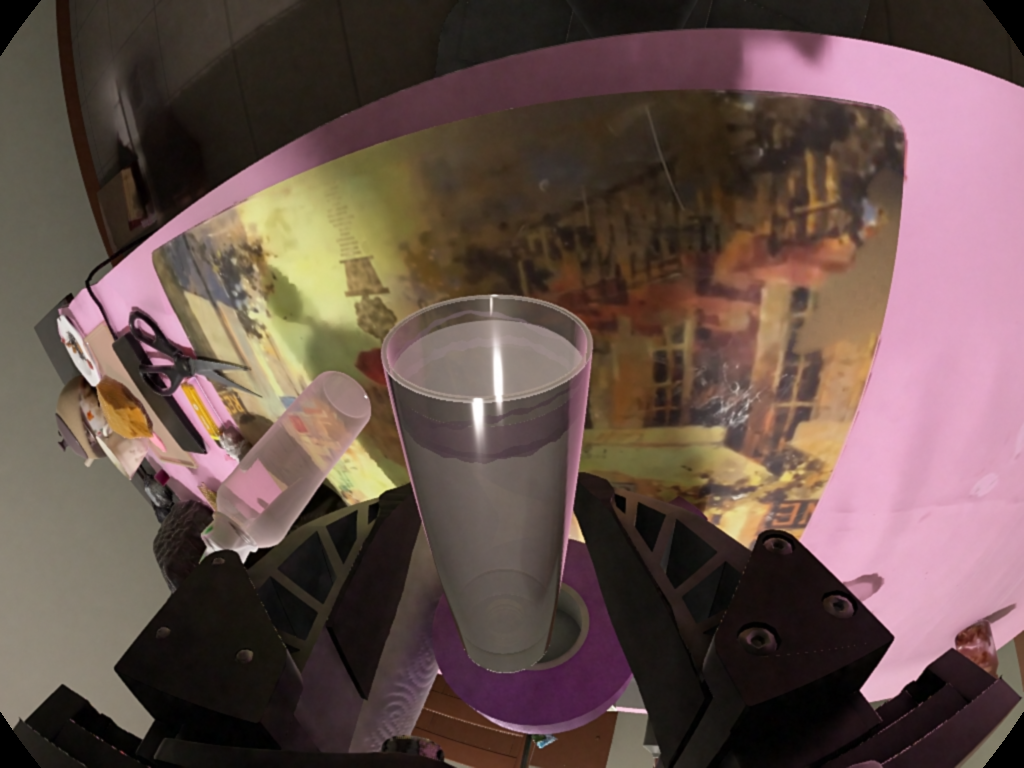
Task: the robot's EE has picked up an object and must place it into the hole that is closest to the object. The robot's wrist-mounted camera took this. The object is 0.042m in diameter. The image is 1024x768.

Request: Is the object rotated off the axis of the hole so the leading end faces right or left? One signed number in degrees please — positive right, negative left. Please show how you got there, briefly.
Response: Leading end at [505, 631]
50 mm back along its center line: [502, 583]
If it were straight, that would be at [483, 583]
The difference has a component of 18.0 px right
At about 2.74 px/mm, that's 18.0 / 2.74 = 6.6 mm
Its back end leans asin(6.6 / 50) = 8° that way, so its leading end points left
Final answer: -8
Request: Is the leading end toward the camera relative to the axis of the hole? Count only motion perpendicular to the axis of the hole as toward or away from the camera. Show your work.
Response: Leading end at [505, 631], hole at [536, 622]
Gap along the axis ≈ 6.3 mm
Pushed straight in, it lands at [507, 635]
Its miss has a component of 3.2 px toward the camera
Scale that way ≈ 1.86 px/mm
Offset = 3.2 / 1.86 = 1.7 mm
Final answer: Yes
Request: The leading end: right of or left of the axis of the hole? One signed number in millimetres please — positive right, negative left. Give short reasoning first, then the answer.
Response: Leading end at [505, 631], hole at [536, 622]
Gap along the axis ≈ 6.3 mm
Pushed straight in, it lands at [507, 635]
Its miss has a component of 31.6 px left
Scale that way ≈ 2.11 px/mm
Offset = 31.6 / 2.11 = 15.0 mm
Final answer: -15.0
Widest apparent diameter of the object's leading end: 91 px
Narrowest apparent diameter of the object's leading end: 80 px
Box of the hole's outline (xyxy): [491, 583, 582, 663]
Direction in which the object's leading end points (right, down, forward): [0.01, 0.82, 0.58]
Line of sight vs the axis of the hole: 23°
